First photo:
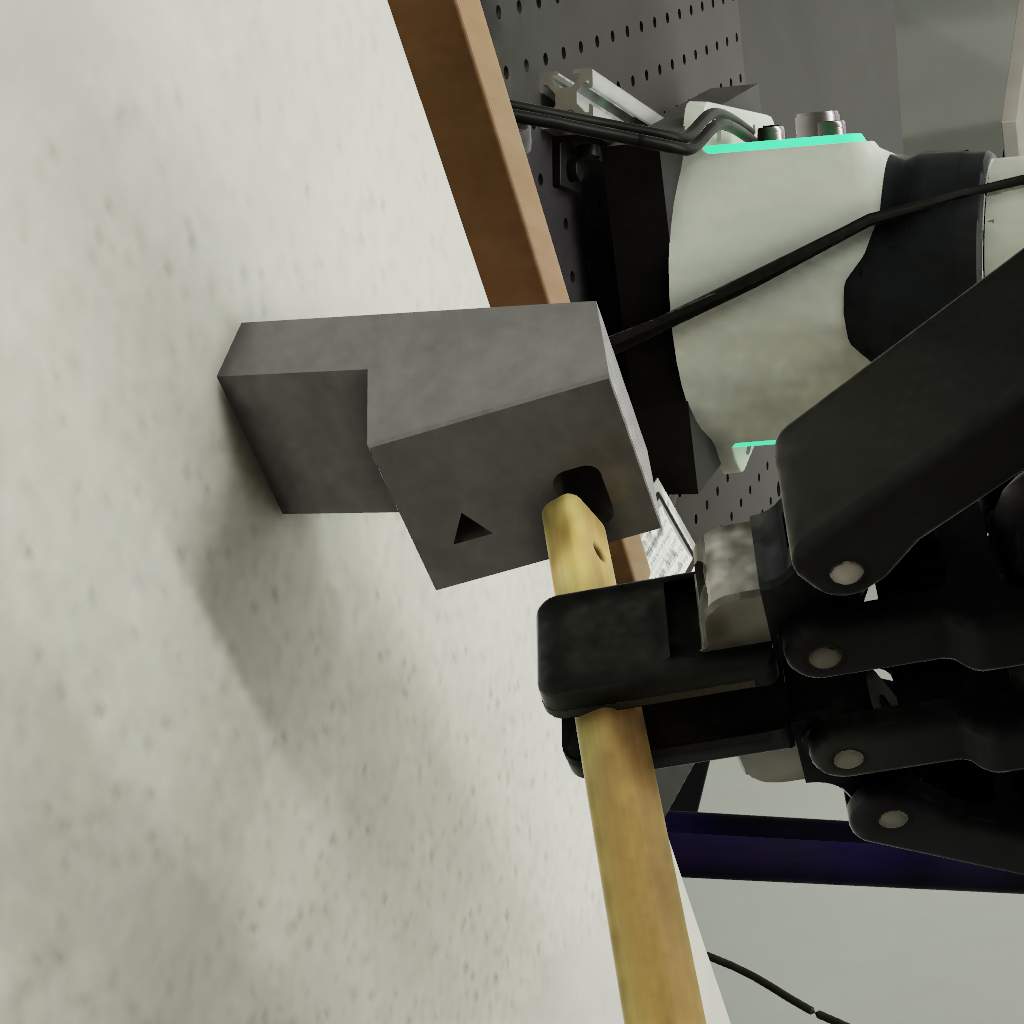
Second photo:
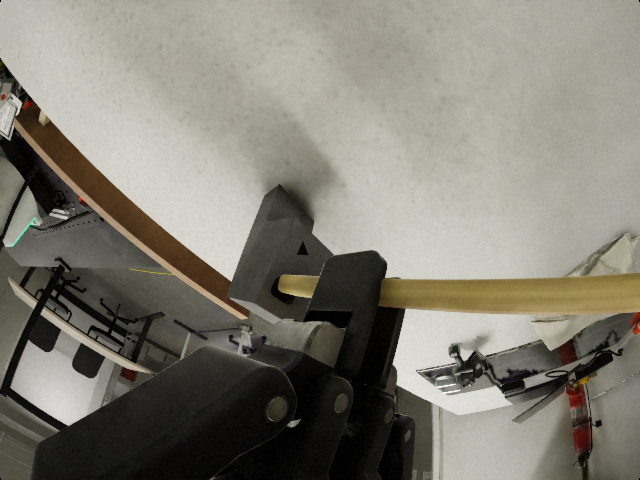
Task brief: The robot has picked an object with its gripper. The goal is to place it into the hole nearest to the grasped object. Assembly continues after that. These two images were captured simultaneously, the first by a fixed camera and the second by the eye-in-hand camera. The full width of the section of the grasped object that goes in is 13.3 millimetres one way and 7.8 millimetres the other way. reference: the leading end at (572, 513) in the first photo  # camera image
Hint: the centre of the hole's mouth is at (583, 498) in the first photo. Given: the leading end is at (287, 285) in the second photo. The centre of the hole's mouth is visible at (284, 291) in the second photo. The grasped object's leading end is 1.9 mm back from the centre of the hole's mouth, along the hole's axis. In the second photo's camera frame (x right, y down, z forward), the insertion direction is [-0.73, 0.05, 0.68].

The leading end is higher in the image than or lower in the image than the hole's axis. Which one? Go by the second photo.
higher
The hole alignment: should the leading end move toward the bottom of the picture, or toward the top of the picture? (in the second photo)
down
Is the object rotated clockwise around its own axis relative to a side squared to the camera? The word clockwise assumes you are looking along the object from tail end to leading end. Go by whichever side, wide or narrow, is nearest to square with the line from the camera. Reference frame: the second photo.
yes
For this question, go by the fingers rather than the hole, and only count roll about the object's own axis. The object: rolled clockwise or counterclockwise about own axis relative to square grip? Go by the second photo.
counterclockwise
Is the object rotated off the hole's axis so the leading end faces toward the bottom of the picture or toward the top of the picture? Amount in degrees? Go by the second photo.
0°
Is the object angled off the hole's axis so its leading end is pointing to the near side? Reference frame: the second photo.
no
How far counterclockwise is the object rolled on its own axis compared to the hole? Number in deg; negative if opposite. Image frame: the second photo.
16
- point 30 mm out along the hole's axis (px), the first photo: (599, 609)
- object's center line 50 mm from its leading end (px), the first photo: (609, 720)
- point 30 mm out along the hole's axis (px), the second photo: (336, 298)
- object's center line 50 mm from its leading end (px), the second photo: (384, 293)
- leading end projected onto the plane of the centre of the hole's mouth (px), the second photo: (284, 284)
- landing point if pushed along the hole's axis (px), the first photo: (571, 507)
